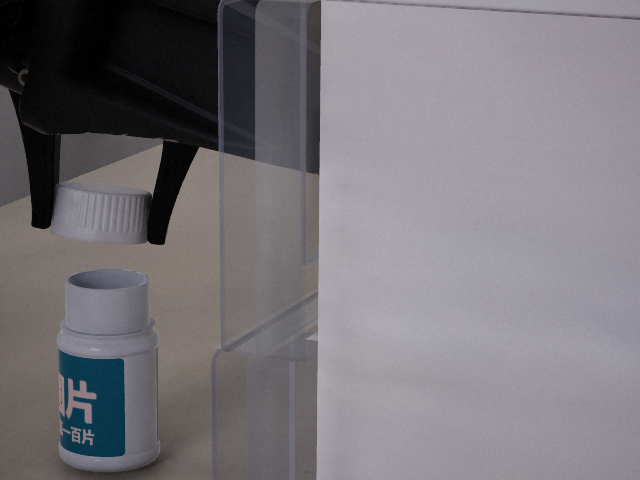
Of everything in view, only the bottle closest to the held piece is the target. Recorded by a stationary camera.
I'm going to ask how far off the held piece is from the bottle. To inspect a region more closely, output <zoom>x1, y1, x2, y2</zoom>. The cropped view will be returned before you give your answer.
<zoom>0, 150, 200, 350</zoom>
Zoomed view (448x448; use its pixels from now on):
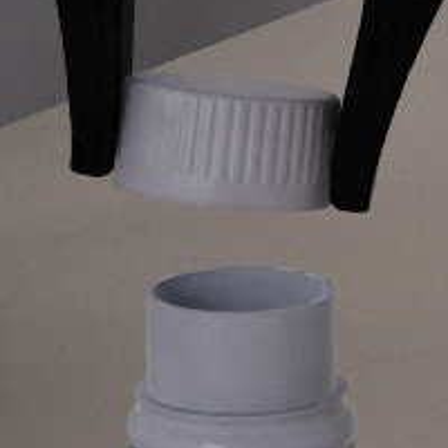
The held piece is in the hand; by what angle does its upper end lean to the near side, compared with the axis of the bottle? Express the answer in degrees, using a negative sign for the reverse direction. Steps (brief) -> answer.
If it were straight, the held piece would be seen about 77° from end-on
It's seen about 83° from end-on
Its upper end leans 83 - 77 = 6° to the far side, so its bottom points to the near side
Answer: -6
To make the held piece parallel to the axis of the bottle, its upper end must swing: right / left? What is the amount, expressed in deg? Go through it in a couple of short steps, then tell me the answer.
Bottom at (222, 194)
10 mm back along its center line: (228, 134)
If it were straight, that would be at (221, 135)
The difference has a component of 6.8 px right
At about 6.17 px/mm, that's 6.8 / 6.17 = 1.1 mm
Its upper end leans asin(1.1 / 10) = 6° that way, so its bottom points left
Answer: left, 6°
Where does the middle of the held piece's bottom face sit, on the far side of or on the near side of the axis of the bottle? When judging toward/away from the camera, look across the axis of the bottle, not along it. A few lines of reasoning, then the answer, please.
Bottom at (222, 194), bottle at (239, 289)
Gap along the axis ≈ 15.3 mm
Pushed straight on, it lands at (223, 285)
Its miss has a component of 4.4 px to the far side
Scale that way ≈ 1.54 px/mm
Offset = 4.4 / 1.54 = 2.9 mm
Answer: far side
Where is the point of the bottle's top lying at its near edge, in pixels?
(240, 314)
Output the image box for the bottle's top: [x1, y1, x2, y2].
[146, 266, 333, 313]
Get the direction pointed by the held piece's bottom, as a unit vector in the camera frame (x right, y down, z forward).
[-0.11, 0.99, 0.11]
